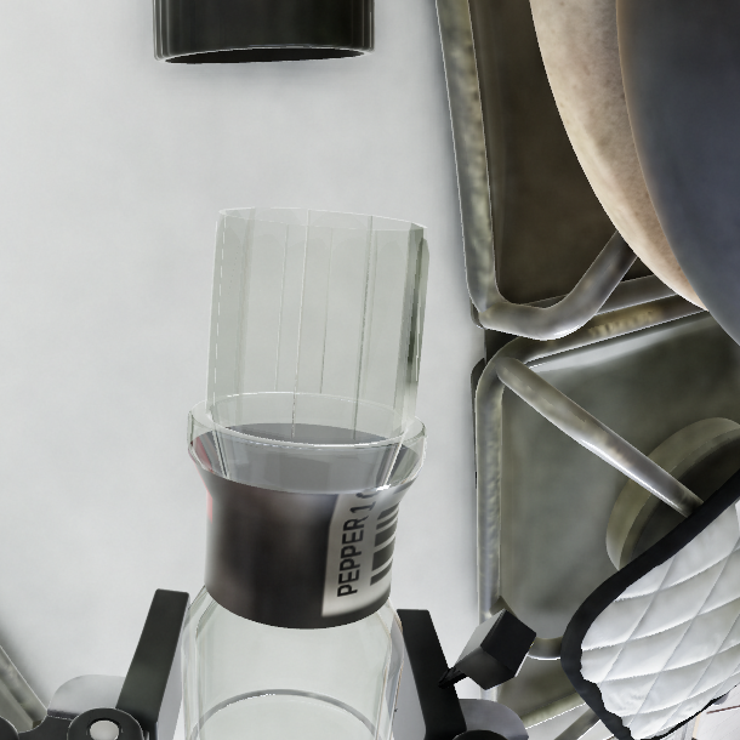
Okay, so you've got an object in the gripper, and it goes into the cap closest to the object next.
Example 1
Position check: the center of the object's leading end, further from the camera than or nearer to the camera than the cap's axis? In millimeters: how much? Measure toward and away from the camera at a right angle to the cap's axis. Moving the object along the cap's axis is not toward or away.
Hard to tell from this view: probably between 31 mm nearer and 17 mm nearer. A closer look or another angle would help.
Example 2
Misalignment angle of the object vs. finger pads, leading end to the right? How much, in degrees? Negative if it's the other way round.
-2
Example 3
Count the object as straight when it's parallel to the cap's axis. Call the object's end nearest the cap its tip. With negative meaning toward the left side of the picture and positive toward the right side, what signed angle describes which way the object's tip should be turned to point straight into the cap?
-6°
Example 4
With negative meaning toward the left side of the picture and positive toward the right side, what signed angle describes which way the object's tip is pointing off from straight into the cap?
+6°
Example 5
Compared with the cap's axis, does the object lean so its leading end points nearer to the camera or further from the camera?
further
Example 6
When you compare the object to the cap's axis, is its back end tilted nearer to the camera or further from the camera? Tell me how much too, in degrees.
15° nearer
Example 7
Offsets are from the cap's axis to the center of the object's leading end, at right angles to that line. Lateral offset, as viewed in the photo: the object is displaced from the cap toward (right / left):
Right
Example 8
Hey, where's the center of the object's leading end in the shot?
(322, 218)
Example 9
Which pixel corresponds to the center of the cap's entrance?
(264, 55)
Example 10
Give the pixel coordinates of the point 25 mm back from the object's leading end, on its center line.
(312, 360)
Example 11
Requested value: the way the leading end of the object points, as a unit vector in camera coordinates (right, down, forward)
[0.08, -0.99, -0.12]
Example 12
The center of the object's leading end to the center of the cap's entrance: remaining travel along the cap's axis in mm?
30 mm
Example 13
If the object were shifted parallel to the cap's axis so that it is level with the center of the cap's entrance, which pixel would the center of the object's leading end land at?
(319, 46)
